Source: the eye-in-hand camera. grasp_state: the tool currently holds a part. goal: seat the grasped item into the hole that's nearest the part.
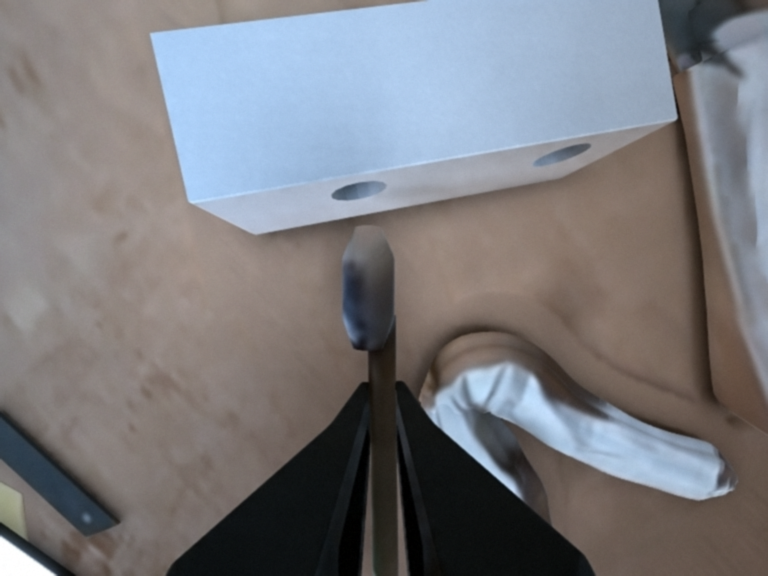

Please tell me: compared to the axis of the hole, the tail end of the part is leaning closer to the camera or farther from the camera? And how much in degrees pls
closer, 1°
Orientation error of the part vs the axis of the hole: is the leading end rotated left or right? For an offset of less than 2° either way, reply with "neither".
right
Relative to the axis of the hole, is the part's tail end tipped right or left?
left
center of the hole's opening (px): (359,191)
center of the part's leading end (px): (368,227)
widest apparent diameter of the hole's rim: 56 px
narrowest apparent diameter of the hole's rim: 16 px
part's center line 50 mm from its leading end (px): (370,372)
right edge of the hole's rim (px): (387,185)
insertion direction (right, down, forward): [-0.20, -0.98, -0.04]
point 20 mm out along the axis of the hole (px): (371,250)
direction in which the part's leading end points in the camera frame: [-0.01, -1.00, -0.02]
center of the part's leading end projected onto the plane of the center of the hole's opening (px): (361,192)
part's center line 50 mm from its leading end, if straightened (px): (397,368)
